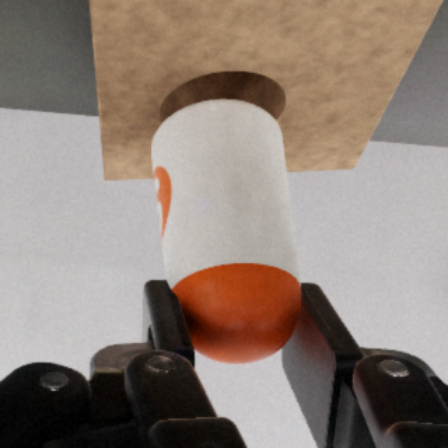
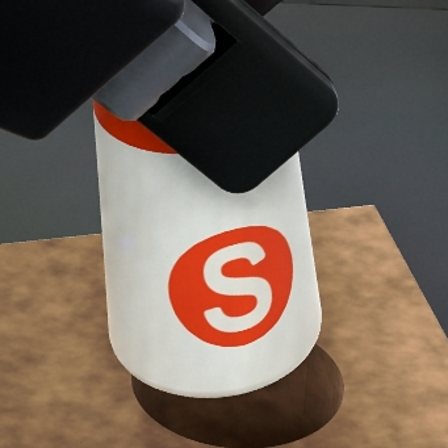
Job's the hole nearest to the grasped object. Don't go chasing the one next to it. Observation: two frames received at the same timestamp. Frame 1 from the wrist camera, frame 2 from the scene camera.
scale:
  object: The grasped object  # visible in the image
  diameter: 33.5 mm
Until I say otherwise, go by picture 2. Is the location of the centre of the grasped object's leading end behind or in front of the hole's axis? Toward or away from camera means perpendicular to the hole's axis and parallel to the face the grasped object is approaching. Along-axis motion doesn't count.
In front
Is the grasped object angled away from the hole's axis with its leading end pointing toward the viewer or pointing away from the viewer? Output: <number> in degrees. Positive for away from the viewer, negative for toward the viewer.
4
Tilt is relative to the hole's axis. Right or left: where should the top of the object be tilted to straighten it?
right
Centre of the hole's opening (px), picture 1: (221, 109)
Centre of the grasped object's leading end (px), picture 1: (214, 139)
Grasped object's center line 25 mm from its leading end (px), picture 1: (224, 217)
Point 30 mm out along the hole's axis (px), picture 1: (234, 206)
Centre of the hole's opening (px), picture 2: (238, 382)
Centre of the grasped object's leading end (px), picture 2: (216, 336)
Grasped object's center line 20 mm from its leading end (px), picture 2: (206, 236)
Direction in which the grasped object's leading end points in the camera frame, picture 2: [0.06, 0.77, 0.64]
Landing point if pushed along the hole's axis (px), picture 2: (212, 399)
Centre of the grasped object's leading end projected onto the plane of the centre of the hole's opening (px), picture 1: (210, 99)
